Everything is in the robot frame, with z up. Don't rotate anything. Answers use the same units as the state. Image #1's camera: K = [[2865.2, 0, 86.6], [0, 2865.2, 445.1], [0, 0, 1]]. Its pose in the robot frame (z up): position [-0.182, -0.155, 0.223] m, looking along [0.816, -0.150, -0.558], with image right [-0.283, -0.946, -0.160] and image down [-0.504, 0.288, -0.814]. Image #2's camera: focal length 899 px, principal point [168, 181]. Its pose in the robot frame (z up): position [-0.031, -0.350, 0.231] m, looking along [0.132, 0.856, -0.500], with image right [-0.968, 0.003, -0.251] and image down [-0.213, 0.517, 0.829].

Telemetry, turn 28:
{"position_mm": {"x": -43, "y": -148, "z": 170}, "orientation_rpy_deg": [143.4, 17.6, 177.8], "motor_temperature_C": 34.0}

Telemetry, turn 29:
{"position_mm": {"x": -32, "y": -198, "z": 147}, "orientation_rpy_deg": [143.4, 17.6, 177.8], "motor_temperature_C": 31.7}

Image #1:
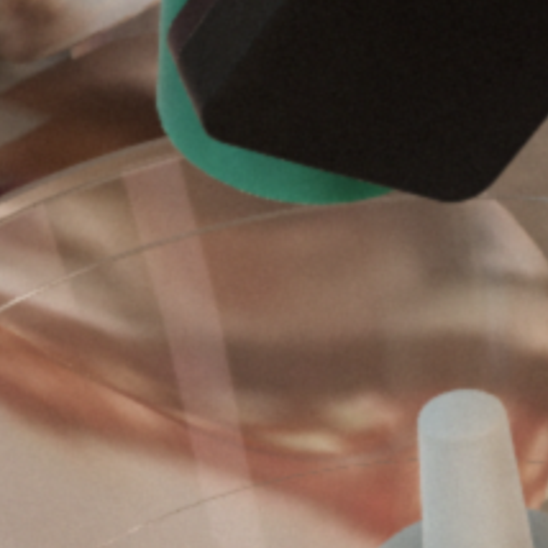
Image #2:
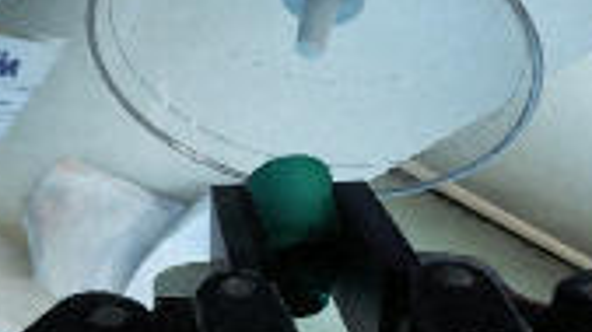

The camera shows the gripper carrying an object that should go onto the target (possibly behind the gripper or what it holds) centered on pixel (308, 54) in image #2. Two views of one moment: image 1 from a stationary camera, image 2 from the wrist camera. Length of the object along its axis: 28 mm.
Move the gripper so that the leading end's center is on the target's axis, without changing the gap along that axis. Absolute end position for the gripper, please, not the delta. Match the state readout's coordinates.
{"x": -31, "y": -207, "z": 147}
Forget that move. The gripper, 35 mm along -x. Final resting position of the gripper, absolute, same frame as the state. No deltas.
{"x": -67, "y": -198, "z": 147}
